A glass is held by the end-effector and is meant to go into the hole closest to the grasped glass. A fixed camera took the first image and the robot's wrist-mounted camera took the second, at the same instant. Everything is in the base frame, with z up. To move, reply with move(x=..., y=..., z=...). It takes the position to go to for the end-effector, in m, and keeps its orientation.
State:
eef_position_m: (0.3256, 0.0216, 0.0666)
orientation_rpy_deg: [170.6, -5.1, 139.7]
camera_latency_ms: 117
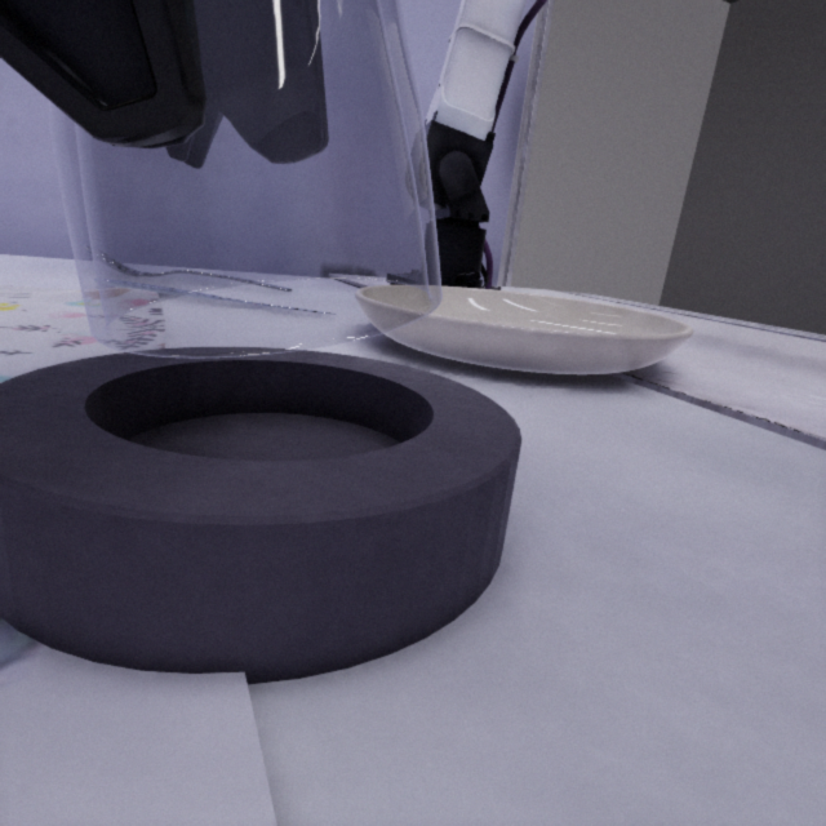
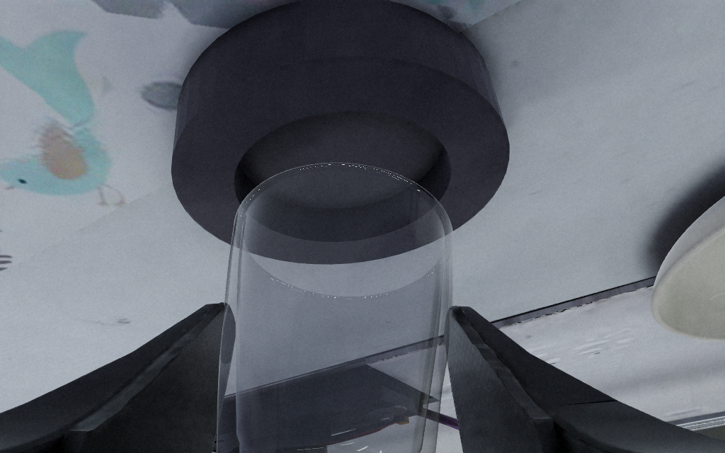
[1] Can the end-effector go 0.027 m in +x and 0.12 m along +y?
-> move(x=0.3526, y=0.1416, z=0.0666)
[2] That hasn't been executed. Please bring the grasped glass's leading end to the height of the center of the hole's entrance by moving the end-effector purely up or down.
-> move(x=0.3256, y=0.0216, z=0.0484)
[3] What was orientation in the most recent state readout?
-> [170.6, -5.1, 139.7]
